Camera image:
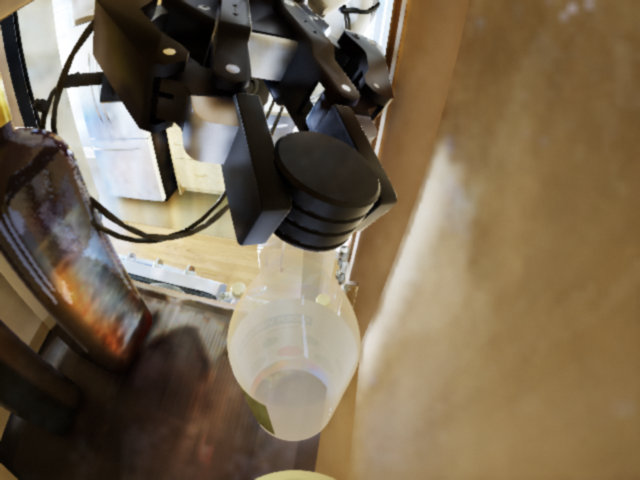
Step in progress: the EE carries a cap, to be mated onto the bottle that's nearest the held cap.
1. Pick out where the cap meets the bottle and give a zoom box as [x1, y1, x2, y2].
[200, 110, 400, 310]
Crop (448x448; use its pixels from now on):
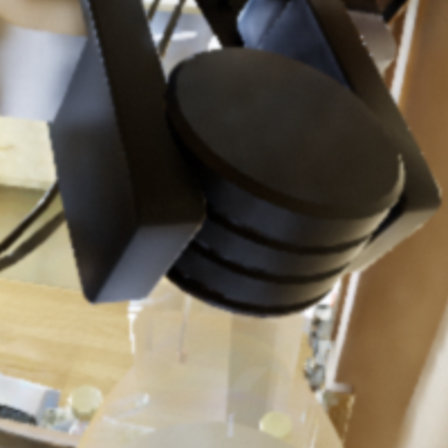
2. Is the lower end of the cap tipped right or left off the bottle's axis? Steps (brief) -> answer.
Lower end at [236, 225]
10 mm back along its center line: [266, 169]
If it were straight, that would be at [241, 160]
The difference has a component of 25.2 px right
At about 8.33 px/mm, that's 25.2 / 8.33 = 3.0 mm
Its tail end leans asin(3.0 / 10) = 17° that way, so its lower end points left
Answer: left
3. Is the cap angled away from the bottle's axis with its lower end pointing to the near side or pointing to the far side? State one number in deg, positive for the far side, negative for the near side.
5
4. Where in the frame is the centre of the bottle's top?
[217, 307]
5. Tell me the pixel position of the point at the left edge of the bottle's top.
[128, 302]
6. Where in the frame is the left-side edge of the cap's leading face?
[126, 193]
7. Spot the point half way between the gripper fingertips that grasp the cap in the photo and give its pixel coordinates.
[273, 251]
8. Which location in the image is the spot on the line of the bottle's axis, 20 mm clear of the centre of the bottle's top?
[222, 193]
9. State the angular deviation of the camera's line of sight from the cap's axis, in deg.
49°
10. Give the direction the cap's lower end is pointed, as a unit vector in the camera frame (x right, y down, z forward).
[-0.38, 0.61, 0.70]
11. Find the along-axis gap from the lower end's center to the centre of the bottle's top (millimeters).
14.3 mm
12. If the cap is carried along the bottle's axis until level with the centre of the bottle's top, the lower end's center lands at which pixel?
[232, 302]
